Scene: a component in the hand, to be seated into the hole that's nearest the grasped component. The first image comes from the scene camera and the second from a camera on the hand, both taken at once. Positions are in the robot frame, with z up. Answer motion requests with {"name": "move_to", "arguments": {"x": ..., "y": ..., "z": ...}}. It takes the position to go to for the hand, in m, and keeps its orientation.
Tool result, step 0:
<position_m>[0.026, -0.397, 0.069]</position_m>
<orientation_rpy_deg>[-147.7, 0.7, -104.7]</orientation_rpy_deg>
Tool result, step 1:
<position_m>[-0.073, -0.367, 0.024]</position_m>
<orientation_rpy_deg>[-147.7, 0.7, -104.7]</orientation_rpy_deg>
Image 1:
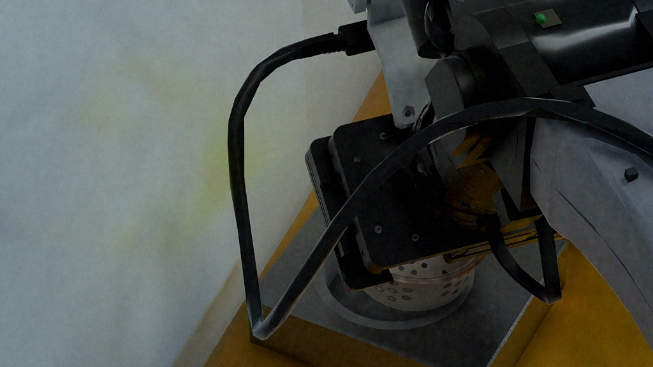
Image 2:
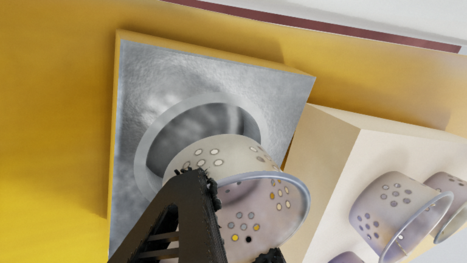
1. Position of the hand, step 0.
[0.026, -0.397, 0.069]
